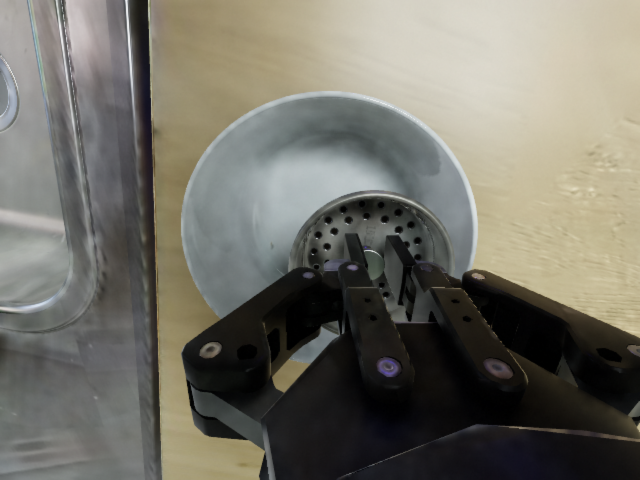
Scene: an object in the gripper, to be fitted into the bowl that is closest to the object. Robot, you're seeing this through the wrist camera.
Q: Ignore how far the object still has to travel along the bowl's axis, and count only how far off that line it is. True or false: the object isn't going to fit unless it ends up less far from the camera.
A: False
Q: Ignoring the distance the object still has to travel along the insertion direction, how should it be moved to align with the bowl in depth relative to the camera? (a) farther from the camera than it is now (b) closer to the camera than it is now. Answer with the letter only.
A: a
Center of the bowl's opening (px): (324, 251)
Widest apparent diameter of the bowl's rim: 288 px
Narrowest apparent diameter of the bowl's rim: 264 px
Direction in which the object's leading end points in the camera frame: [0.04, -0.37, 0.93]
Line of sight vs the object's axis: 25°
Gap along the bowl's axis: 13 mm
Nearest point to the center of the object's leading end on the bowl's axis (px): (323, 260)
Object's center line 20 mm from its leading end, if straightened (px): (368, 269)
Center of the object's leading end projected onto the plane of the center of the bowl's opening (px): (364, 244)
